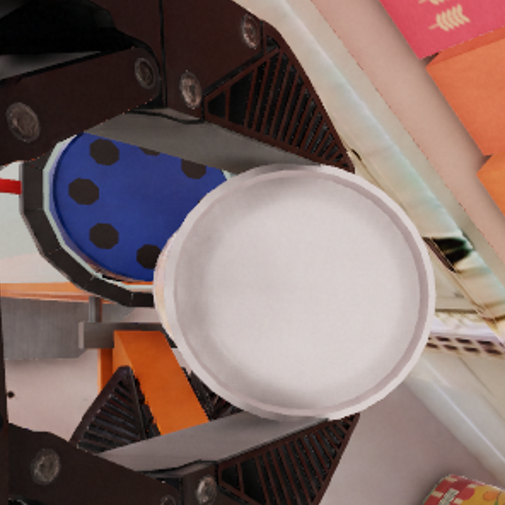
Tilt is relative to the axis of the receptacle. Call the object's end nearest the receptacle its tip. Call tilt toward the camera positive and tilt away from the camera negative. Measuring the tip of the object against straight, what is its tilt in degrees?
-14.0°

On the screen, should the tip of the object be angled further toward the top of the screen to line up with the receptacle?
Yes

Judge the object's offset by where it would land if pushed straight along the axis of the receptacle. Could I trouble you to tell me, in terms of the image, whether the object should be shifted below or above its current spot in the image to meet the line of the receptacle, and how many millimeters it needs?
Above, 35.3 mm

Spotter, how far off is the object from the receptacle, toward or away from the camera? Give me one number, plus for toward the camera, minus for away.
-16.4 mm

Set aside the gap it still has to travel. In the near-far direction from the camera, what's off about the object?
It's too far from the camera.

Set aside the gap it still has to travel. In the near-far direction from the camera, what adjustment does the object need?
Move it nearer the camera.
